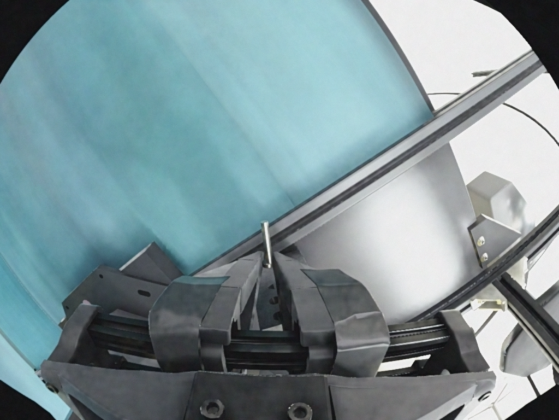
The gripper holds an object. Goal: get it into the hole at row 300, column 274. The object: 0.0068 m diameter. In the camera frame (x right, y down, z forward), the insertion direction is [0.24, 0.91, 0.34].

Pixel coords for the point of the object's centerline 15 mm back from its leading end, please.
(264, 243)
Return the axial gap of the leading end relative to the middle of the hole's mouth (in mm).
22 mm
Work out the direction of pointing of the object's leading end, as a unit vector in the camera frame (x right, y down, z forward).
[0.10, 0.94, 0.33]
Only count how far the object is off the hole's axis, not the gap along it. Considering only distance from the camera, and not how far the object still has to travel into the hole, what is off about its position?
It is too far from the camera
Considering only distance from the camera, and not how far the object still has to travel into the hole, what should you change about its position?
Move it closer to the camera
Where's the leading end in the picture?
(268, 265)
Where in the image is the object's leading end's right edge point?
(273, 264)
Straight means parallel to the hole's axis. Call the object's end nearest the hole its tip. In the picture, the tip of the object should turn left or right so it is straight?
right
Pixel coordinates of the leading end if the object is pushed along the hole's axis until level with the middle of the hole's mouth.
(277, 293)
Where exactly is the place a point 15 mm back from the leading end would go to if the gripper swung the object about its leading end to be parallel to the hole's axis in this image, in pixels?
(261, 243)
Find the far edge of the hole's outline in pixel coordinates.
(273, 297)
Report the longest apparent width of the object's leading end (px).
11 px
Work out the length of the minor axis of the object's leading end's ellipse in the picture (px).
6 px
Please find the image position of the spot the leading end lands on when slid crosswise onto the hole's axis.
(265, 272)
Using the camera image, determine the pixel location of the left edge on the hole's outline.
(268, 302)
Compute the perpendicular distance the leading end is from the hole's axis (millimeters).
7 mm
